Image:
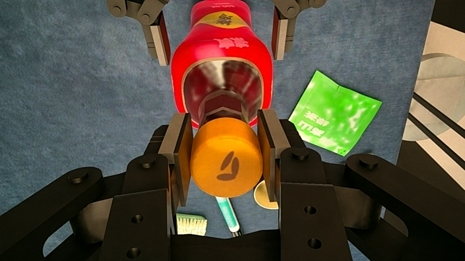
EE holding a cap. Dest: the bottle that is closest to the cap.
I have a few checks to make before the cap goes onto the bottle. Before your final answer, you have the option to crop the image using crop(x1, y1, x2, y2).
crop(170, 100, 270, 200)
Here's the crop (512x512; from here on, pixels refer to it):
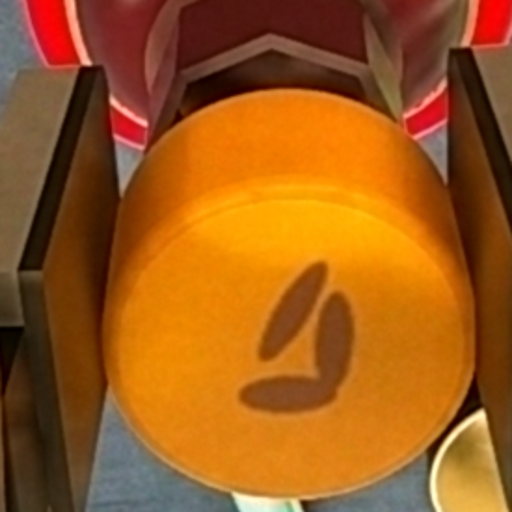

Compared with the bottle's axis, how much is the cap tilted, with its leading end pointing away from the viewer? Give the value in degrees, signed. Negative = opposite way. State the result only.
6

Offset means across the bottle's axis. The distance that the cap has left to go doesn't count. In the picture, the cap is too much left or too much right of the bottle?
Too much right

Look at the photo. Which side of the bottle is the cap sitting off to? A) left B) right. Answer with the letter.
B

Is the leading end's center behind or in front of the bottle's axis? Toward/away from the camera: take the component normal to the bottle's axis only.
behind

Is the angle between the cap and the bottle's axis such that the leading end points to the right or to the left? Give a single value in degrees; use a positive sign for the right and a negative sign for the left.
0

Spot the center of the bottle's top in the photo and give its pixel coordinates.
(276, 152)

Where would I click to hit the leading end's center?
(286, 245)

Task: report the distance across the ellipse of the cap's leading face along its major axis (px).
343 px

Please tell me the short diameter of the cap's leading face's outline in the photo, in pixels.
299 px

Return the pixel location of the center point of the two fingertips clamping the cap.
(282, 191)

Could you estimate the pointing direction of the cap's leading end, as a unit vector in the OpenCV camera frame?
[-0.04, -0.43, 0.90]

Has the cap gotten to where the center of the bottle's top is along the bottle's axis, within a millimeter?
no

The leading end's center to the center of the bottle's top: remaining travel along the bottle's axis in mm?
13 mm

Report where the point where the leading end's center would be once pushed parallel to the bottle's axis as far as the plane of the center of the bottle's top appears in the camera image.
(284, 170)

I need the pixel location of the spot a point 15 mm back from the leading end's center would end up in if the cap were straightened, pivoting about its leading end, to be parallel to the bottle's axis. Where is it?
(289, 350)

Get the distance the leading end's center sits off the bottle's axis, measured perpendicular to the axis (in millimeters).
2 mm
